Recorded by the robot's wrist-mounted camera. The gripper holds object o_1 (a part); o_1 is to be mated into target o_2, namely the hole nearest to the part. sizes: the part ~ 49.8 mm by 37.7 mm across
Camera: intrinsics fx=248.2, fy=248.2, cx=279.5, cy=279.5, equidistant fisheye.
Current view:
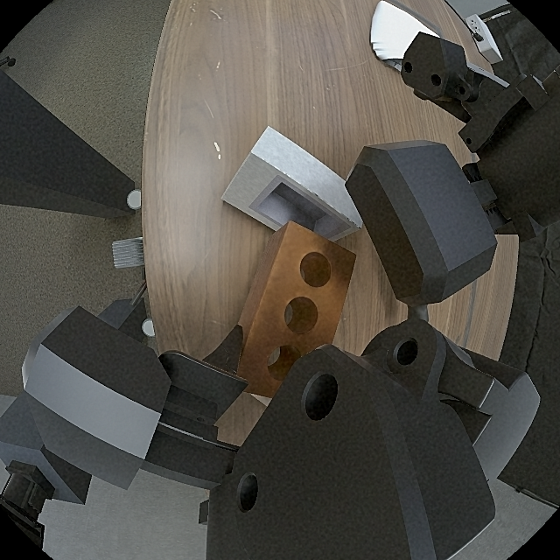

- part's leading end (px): [311, 244]
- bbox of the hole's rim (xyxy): [255, 181, 343, 242]
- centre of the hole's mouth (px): [297, 215]
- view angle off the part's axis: 68°
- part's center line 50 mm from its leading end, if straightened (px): [289, 314]
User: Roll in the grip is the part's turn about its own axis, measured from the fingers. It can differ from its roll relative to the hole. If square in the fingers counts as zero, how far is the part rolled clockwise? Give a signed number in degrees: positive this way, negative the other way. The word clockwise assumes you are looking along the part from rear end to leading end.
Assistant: -1
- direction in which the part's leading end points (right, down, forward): [0.32, -0.92, 0.21]
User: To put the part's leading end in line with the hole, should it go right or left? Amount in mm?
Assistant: left, 15 mm
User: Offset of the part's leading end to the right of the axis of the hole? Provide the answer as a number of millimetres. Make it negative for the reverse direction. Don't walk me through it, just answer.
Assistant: 15
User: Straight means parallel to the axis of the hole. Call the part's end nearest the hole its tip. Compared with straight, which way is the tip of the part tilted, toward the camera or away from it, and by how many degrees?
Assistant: Toward the camera, 9°
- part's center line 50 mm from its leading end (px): [288, 316]
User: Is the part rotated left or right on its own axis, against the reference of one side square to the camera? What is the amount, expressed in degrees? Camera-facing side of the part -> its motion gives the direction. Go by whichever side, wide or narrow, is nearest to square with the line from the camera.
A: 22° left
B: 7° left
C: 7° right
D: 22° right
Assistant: D
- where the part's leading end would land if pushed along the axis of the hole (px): [318, 222]
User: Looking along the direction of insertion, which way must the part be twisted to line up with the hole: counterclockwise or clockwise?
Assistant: clockwise
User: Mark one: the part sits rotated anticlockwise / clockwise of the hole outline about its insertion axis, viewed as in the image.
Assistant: anticlockwise
